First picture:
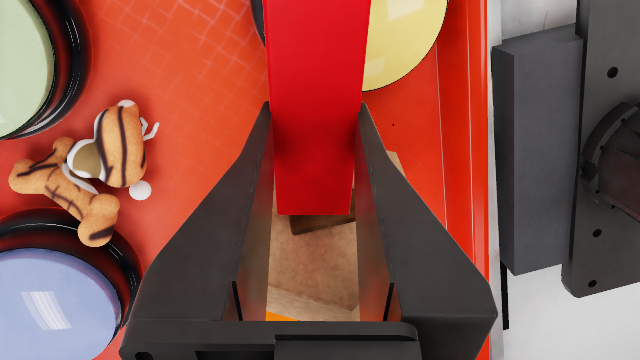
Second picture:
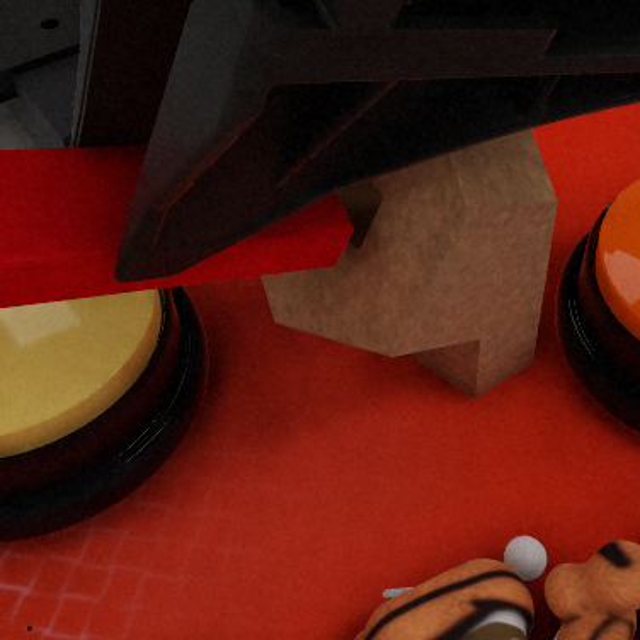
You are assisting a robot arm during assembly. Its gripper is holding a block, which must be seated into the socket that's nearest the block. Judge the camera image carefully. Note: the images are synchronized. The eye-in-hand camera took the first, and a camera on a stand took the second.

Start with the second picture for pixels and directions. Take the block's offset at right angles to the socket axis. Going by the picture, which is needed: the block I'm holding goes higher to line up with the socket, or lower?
higher

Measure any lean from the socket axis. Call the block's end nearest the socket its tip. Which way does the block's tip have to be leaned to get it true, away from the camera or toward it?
Away

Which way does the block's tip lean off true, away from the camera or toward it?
Toward

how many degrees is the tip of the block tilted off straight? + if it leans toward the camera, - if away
+11.0°

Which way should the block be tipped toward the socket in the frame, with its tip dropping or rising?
dropping

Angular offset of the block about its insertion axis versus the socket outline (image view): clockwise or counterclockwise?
clockwise

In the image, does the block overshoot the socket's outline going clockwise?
Yes.

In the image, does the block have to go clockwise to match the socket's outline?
No.

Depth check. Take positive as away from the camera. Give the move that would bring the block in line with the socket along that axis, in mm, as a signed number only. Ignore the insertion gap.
+2.3

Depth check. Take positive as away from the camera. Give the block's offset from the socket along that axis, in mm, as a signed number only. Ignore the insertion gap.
-2.3
